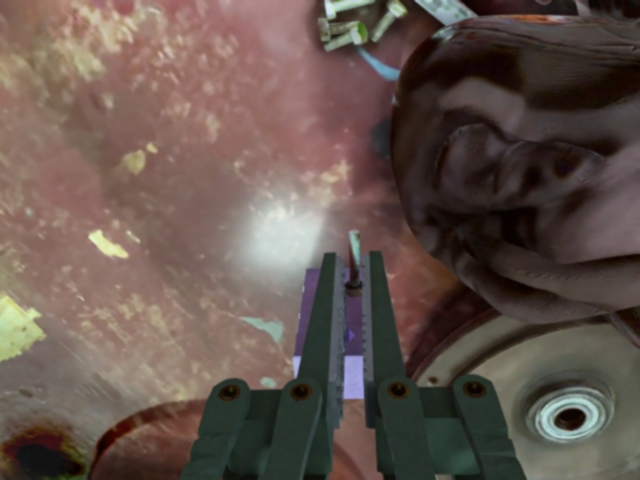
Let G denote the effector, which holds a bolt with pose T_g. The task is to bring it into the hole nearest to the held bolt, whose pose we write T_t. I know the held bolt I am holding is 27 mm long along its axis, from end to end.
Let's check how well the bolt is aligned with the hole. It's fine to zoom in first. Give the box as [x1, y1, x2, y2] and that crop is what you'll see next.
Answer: [240, 200, 430, 390]
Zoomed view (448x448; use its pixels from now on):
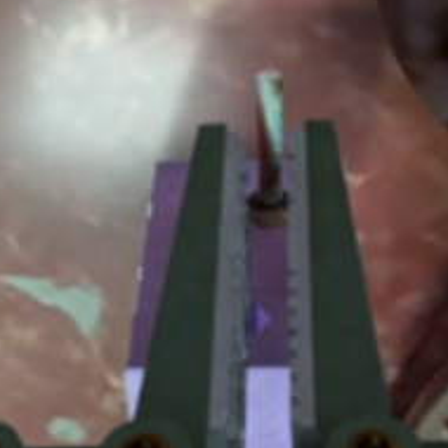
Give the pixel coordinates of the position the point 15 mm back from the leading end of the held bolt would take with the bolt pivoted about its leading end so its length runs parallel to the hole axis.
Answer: (267, 143)
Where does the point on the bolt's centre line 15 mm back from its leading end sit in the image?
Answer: (267, 140)
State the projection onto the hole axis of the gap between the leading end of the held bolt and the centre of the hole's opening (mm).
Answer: 19.4
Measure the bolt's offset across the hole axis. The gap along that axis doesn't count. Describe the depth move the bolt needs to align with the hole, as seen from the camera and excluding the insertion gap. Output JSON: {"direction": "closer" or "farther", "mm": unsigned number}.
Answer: {"direction": "closer", "mm": 2.3}
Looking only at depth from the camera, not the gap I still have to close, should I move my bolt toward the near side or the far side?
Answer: Toward the near side.
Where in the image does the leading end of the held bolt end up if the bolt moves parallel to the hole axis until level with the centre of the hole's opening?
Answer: (273, 310)
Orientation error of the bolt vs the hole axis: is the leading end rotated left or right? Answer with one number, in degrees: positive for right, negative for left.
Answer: 0
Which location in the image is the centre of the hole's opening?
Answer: (242, 318)
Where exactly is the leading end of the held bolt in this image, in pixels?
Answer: (270, 218)
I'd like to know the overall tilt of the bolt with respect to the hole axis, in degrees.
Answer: 4
